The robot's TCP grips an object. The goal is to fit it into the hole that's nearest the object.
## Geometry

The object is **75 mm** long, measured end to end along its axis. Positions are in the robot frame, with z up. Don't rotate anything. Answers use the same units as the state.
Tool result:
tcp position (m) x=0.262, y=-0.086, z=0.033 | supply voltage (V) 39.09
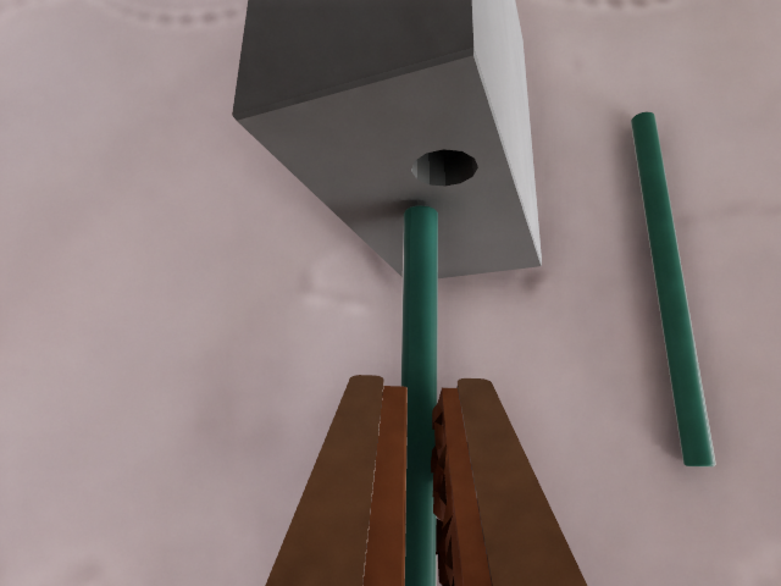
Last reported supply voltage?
39.09 V
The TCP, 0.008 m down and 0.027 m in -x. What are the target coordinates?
x=0.235, y=-0.086, z=0.025
